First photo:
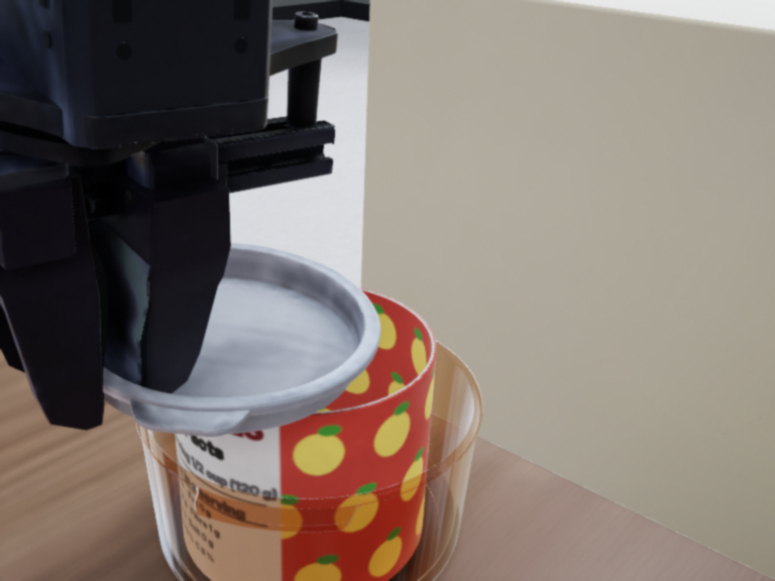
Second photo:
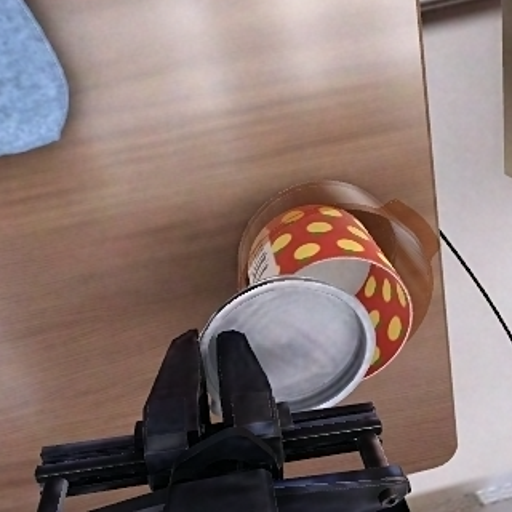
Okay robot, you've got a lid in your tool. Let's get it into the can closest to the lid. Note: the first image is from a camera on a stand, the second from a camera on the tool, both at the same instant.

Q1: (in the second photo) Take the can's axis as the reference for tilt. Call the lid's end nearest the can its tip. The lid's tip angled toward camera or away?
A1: toward
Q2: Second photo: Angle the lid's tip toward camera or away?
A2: away
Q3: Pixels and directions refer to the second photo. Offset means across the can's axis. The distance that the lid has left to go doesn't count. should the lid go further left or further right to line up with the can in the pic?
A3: further right
